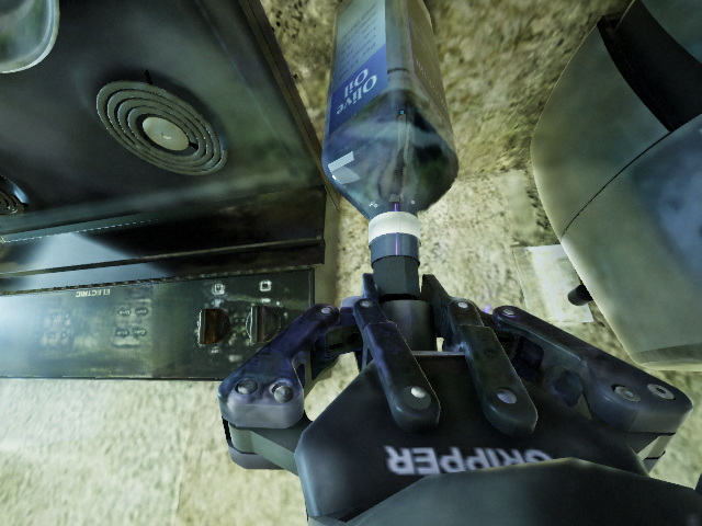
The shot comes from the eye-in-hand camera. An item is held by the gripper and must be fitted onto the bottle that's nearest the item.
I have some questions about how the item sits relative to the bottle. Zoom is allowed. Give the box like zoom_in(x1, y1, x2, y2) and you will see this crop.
zoom_in(360, 270, 470, 380)
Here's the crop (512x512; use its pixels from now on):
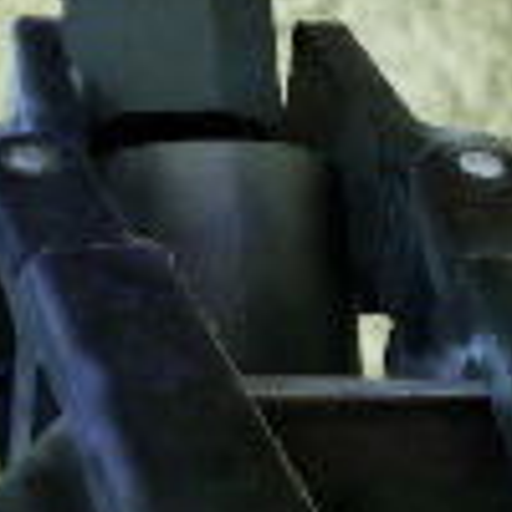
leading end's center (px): (203, 178)
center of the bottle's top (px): (174, 143)
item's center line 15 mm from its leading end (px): (211, 304)
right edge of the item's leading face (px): (343, 175)
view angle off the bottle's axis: 73 degrees
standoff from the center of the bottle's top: 4 mm
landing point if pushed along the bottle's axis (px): (201, 150)
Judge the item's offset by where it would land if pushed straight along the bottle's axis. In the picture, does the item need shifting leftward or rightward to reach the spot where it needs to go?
It needs shifting leftward.
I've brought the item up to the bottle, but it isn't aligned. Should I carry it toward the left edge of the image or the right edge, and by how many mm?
The left edge, 3 mm
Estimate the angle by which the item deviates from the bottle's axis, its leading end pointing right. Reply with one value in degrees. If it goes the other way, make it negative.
0
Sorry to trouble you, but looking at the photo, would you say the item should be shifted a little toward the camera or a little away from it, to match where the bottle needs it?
toward
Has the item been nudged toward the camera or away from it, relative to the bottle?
Away from it
